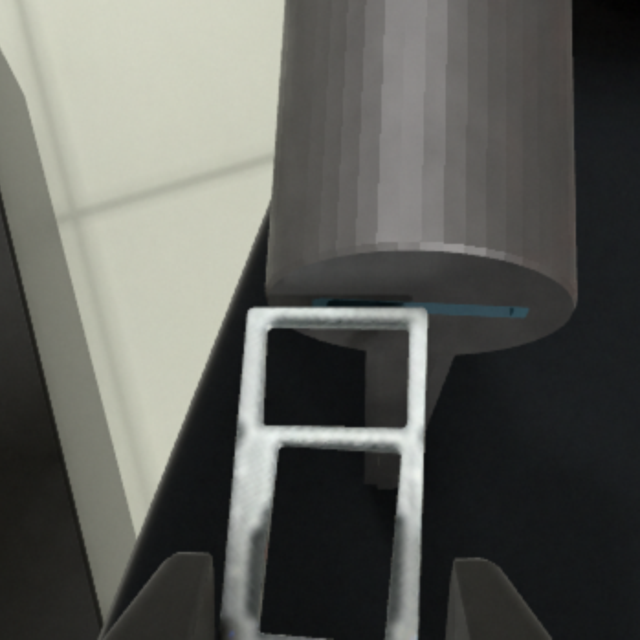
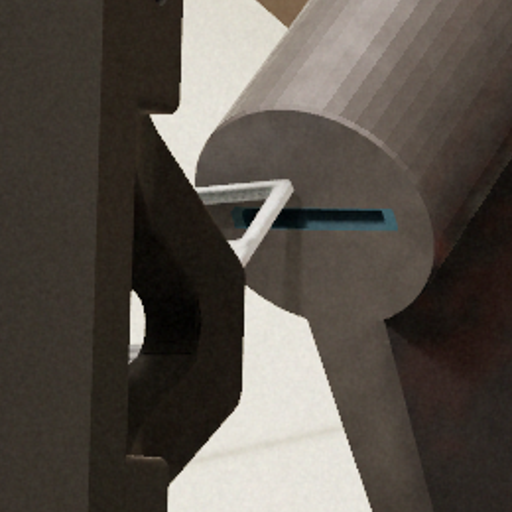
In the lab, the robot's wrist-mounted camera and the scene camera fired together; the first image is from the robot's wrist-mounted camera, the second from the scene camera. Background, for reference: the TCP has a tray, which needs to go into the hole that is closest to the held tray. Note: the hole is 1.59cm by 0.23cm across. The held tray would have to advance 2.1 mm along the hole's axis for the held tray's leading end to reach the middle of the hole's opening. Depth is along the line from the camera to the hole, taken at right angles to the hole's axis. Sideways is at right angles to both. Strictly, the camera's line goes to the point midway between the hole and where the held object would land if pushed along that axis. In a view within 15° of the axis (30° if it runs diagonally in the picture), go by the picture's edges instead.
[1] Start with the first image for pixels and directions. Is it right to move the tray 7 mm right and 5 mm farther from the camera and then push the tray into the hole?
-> Not yet. Twist the tray 5.8 degrees clockwise, as seen from its back end. Then make that move, and push it straight in.

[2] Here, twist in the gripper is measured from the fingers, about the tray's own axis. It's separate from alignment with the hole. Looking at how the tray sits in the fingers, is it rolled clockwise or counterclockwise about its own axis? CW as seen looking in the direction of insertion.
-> counterclockwise
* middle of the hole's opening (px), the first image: (420, 308)
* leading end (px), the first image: (337, 307)
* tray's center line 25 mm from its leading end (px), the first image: (322, 623)
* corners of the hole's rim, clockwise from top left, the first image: (327, 299), (514, 307), (511, 316), (326, 308)
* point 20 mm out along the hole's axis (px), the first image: (414, 543)
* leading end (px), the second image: (230, 188)
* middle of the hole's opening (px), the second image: (313, 218)
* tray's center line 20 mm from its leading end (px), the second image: (150, 307)
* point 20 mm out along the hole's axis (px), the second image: (234, 333)
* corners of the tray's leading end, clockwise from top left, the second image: (165, 188), (290, 178), (295, 188), (170, 198)
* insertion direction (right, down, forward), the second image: [0.38, -0.57, 0.73]
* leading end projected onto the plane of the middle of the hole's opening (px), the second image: (238, 176)
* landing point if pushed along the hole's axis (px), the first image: (338, 283)
